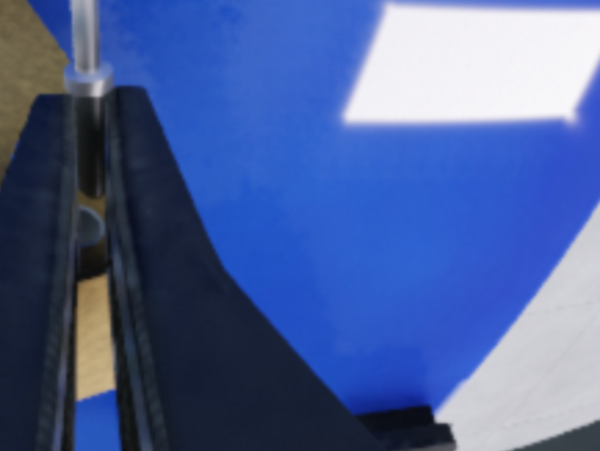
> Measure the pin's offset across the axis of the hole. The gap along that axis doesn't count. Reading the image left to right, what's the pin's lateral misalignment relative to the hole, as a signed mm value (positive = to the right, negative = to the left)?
+1 mm
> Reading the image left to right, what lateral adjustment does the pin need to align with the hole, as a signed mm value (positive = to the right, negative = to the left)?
-1 mm
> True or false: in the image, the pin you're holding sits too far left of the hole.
False
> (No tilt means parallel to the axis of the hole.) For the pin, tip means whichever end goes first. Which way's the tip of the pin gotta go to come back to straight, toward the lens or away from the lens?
Away
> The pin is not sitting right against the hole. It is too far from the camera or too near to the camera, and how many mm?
Too near to the camera, by 3 mm.
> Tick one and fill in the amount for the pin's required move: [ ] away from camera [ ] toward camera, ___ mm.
Away from camera, 3 mm
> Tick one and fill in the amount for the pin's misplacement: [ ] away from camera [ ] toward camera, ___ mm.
Toward camera, 3 mm
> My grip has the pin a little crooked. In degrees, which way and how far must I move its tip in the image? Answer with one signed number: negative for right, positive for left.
14°
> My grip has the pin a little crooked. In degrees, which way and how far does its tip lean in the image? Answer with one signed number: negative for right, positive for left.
-14°
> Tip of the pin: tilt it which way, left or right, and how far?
14° to the left
